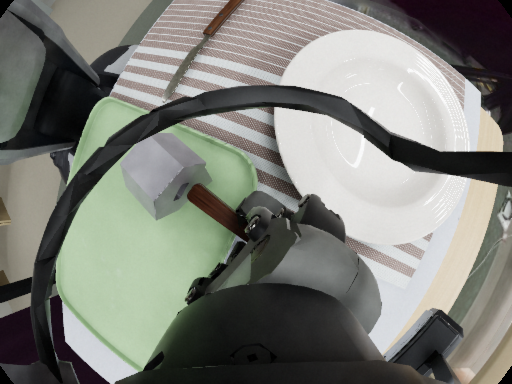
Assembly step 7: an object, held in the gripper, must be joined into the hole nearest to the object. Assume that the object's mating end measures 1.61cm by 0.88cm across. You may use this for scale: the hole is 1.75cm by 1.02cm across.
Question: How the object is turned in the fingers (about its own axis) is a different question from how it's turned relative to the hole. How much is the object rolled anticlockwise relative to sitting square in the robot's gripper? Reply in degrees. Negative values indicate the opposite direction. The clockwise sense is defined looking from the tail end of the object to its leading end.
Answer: +7
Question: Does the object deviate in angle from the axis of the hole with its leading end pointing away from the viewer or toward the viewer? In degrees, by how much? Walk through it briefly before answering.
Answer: If it were straight, the object would be seen about 70° from end-on
It's seen about 83° from end-on
Its tail end leans 83 - 70 = 13° away from the viewer, so its leading end points toward the viewer
=> Toward, 13°
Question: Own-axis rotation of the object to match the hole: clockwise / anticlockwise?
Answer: Anticlockwise
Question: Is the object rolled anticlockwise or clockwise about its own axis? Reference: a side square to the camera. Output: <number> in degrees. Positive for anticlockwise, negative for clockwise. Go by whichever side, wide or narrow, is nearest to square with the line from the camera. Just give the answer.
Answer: +21
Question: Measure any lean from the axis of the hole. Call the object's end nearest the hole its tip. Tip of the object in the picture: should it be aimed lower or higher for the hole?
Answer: higher
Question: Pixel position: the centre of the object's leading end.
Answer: (191, 189)
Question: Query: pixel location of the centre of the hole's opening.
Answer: (180, 191)
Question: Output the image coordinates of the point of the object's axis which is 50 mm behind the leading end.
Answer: (240, 226)
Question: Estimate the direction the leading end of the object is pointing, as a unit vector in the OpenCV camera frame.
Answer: [-0.79, -0.61, -0.12]
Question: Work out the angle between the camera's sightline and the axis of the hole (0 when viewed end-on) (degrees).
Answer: 69°
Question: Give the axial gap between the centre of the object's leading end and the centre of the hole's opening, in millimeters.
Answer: 3.4 mm
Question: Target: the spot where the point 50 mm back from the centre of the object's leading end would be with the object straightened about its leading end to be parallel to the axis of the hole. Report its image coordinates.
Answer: (238, 230)
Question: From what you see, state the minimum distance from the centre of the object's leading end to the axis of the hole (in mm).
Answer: 8.5 mm
